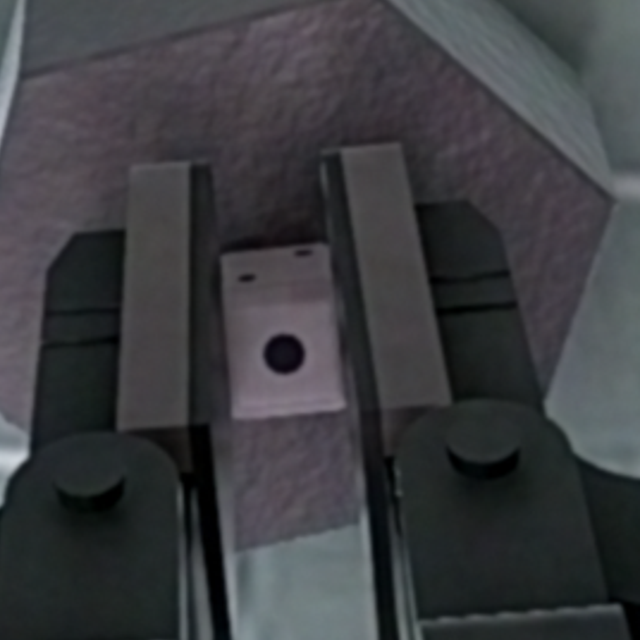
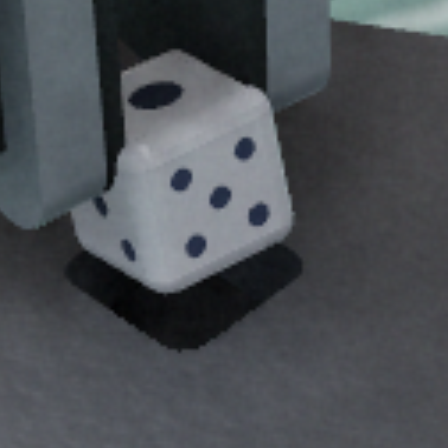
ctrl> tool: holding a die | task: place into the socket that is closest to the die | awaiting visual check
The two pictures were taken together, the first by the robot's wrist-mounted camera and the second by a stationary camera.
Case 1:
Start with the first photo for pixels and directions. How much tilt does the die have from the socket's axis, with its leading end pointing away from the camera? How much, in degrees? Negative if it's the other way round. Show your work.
Leading end at (280,306)
10 mm back along its center line: (283,347)
If it were straight, that would be at (286,378)
The difference has a component of 27.4 px towards the camera
At about 9.81 px/mm, that's 27.4 / 9.81 = 2.8 mm
Its tail end leans asin(2.8 / 10) = 16° that way, so its leading end points away from the camera
So: 16
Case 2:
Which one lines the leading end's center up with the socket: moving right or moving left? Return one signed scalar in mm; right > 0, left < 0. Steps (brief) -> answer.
Leading end at (280,306), socket at (276,290)
Gap along the axis ≈ 2.1 mm
Pushed straight in, it lands at (279,291)
Its miss has a component of 3.6 px right
Scale that way ≈ 11.08 px/mm
Offset = 3.6 / 11.08 = 0.3 mm
So: -0.3
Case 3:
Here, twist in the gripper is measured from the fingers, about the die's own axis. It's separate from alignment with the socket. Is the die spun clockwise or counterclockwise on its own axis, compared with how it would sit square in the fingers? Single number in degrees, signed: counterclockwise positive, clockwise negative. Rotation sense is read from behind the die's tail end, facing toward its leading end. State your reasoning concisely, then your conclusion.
Across its leading end, its midline runs from (217,313) to (344,299)
Square in the fingers, that would run from (217,311) to (344,301)
So it's rolled about 1° counterclockwise
So: 1
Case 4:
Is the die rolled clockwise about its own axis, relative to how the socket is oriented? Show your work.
Across its leading end, its midline runs from (217,313) to (344,299)
Matched to the socket, that would run from (219,323) to (342,289)
So it's rolled about 10° clockwise
So: Yes
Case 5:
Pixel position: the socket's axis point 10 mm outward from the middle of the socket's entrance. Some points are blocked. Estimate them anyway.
(281,360)
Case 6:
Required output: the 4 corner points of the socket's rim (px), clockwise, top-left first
(191,250), (324,217), (359,329), (228,362)
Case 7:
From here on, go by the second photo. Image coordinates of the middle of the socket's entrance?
(184,268)
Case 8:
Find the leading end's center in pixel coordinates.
(188,244)
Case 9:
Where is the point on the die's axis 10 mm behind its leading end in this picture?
(160,114)
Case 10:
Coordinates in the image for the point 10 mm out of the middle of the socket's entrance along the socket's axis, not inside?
(179,158)
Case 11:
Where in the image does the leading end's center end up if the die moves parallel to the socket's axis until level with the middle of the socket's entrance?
(189,268)
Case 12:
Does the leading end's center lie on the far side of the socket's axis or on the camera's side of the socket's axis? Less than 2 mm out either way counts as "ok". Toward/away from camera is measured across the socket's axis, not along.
ok
